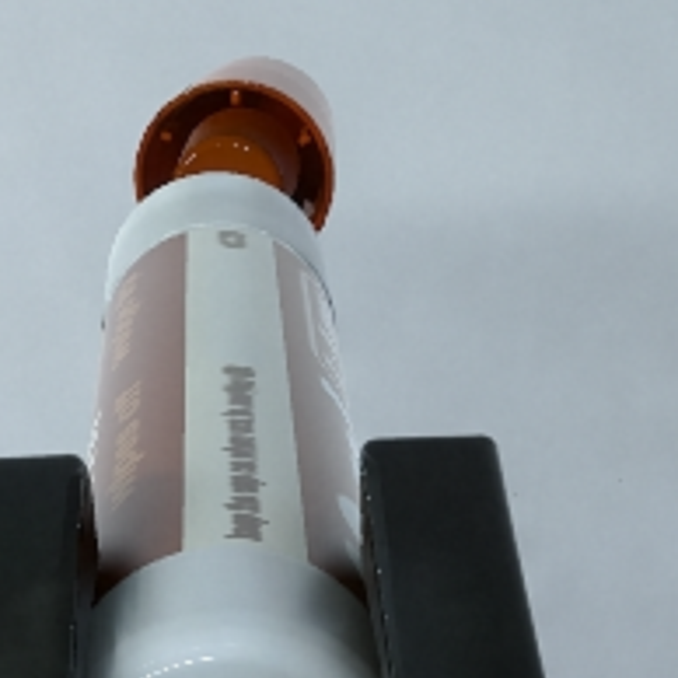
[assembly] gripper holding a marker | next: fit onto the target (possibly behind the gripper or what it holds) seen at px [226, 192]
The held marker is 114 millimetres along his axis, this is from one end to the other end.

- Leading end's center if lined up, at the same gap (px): [195, 249]

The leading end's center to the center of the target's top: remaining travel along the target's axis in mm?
Unclear when looking along the axis: probably 9 to 32 mm. A look from the side would settle it.
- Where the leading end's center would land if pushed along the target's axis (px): [245, 218]
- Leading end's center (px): [216, 278]

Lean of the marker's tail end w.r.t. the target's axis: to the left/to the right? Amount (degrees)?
Right, 7 degrees

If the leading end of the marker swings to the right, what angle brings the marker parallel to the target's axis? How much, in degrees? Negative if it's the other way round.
7

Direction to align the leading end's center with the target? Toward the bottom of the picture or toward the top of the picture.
Up

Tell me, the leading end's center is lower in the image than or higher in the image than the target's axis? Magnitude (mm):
Lower, 2.3 mm

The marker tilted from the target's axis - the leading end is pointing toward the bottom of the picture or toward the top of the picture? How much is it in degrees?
Up, 1 degree
